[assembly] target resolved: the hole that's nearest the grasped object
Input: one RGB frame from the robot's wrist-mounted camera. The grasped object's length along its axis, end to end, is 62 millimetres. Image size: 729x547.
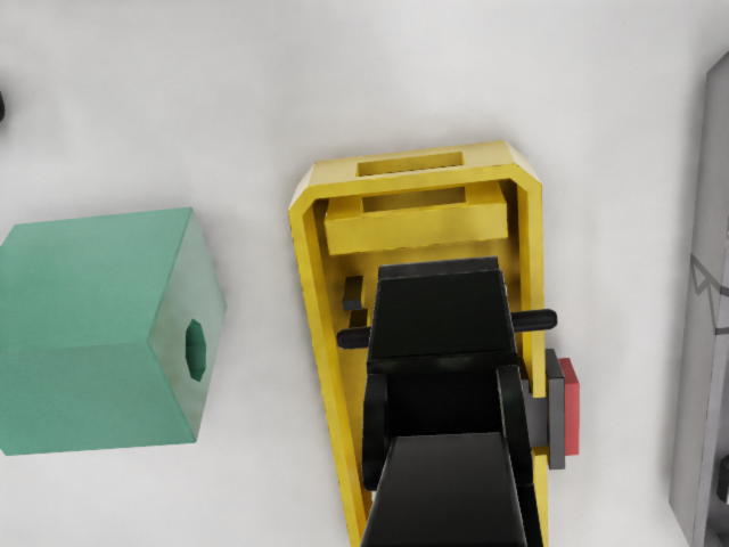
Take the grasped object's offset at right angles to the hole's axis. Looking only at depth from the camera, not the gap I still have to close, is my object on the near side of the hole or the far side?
It's on the near side.
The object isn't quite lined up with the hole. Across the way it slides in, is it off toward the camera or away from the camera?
toward
